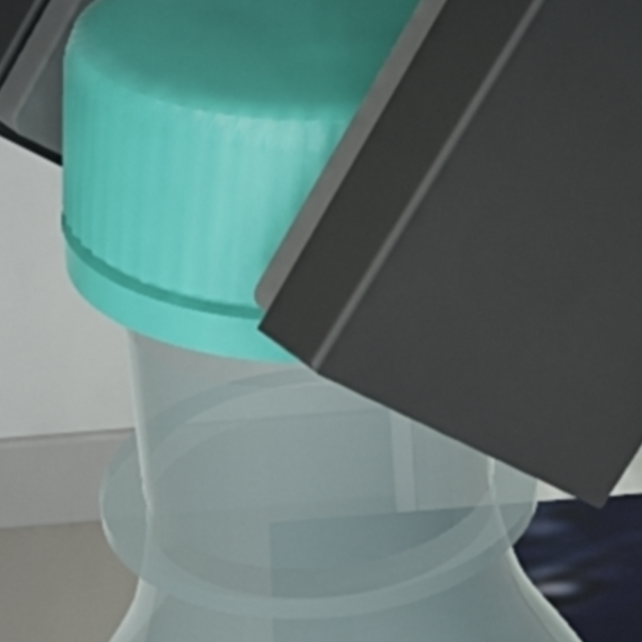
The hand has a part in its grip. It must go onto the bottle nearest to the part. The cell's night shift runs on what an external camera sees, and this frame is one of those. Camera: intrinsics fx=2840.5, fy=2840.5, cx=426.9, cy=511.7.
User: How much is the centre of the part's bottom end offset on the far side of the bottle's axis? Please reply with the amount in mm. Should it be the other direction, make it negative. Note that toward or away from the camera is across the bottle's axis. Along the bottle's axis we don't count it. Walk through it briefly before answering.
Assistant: Leading end at (305, 255), bottle at (318, 470)
Gap along the axis ≈ 17.2 mm
Pushed straight on, it lands at (322, 464)
Its miss has a component of 5.6 px farther from the camera
Scale that way ≈ 7.21 px/mm
Offset = 5.6 / 7.21 = 0.8 mm
Answer: 0.8

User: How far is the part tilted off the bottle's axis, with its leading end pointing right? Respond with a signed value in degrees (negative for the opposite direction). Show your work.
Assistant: Leading end at (305, 255)
10 mm back along its center line: (306, 121)
If it were straight, that would be at (294, 124)
The difference has a component of 12.4 px right
At about 14.73 px/mm, that's 12.4 / 14.73 = 0.8 mm
Its top leans asin(0.8 / 10) = 5° that way, so its leading end points left
Answer: -5

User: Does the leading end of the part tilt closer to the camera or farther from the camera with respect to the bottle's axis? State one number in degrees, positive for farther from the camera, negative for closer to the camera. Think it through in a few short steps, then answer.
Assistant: If it were straight, the part would be seen about 63° from end-on
It's seen about 65° from end-on
Its top leans 65 - 63 = 2° farther from the camera, so its leading end points closer to the camera
Answer: -2

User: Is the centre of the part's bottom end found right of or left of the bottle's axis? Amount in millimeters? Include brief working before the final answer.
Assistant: Leading end at (305, 255), bottle at (318, 470)
Gap along the axis ≈ 17.2 mm
Pushed straight on, it lands at (322, 464)
Its miss has a component of 4.1 px right
Scale that way ≈ 13.72 px/mm
Offset = 4.1 / 13.72 = 0.3 mm
Answer: 0.3 mm right
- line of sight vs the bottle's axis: 58 degrees
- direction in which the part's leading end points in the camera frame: [-0.03, 0.87, 0.50]
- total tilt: 5 degrees
